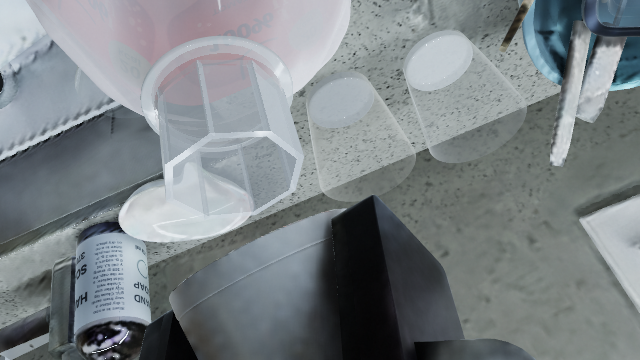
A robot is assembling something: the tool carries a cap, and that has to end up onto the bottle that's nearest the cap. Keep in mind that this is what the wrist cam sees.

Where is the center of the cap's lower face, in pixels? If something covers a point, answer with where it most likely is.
[263, 254]
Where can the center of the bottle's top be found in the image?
[235, 178]
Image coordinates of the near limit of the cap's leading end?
[270, 230]
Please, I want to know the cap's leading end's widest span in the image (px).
203 px
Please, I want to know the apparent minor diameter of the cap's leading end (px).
32 px
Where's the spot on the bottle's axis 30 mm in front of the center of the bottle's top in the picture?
[263, 323]
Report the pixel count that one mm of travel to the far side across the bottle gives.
3.2
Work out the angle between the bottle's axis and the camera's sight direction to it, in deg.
52.0 deg
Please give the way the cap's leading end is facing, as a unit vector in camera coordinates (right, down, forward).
[-0.44, -0.87, 0.23]
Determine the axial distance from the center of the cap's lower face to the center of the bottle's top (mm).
20.3 mm
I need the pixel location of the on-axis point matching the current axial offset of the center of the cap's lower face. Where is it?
[253, 270]
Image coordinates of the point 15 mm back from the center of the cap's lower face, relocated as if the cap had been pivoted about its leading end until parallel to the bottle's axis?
[282, 340]
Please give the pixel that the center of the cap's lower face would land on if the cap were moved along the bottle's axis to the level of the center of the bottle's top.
[243, 161]
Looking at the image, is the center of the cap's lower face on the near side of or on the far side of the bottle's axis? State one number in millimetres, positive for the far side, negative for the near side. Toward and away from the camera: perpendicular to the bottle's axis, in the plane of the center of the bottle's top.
-4.6
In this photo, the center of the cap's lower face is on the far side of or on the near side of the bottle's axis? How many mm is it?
near side, 4.6 mm
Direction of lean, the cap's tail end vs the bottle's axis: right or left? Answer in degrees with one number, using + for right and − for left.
12.5
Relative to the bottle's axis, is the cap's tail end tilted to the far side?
yes
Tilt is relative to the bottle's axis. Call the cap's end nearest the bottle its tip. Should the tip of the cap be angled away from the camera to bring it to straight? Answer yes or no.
yes
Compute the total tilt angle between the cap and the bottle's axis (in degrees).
23.7 deg
